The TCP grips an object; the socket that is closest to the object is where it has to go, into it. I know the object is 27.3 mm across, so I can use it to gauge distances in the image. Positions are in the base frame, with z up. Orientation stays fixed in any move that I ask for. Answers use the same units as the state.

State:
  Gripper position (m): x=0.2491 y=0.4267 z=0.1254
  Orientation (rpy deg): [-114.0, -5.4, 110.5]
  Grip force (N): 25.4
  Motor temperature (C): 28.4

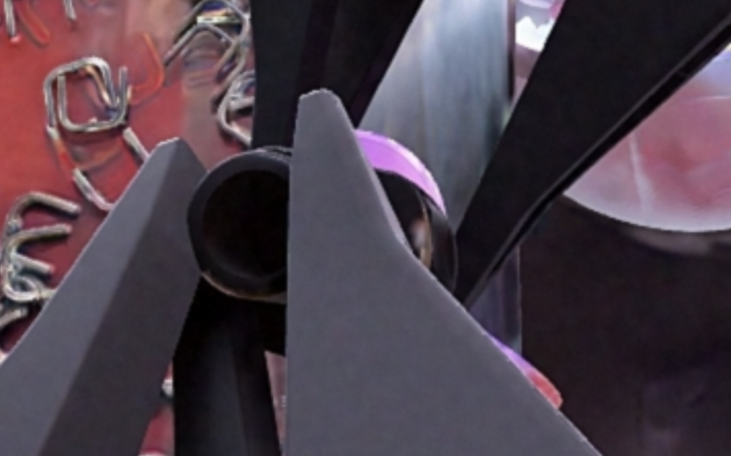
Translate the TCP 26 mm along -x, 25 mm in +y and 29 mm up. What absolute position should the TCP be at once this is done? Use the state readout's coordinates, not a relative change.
x=0.2231 y=0.4517 z=0.1544
